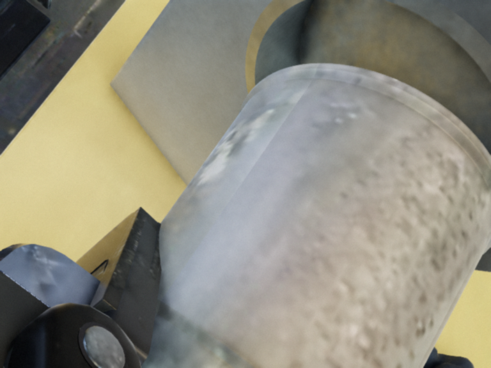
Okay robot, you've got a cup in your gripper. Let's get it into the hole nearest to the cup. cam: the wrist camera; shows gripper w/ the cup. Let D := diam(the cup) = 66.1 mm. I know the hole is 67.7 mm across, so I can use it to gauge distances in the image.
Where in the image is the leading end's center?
[351, 178]
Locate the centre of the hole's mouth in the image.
[356, 131]
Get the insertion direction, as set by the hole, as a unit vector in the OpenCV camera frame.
[0.67, -0.62, 0.42]
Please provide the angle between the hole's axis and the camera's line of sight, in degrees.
49.2 deg
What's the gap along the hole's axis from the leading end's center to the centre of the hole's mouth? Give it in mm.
8.6 mm
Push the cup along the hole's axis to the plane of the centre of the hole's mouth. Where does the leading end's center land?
[370, 157]
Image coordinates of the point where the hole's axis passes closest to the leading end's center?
[336, 151]
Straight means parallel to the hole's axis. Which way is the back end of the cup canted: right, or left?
It's canted right.
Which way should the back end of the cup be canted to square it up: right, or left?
It should be canted left.
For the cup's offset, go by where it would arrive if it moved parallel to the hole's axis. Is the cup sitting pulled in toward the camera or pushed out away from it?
Pushed out away from the camera, 4.0 mm.
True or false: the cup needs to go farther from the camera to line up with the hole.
False
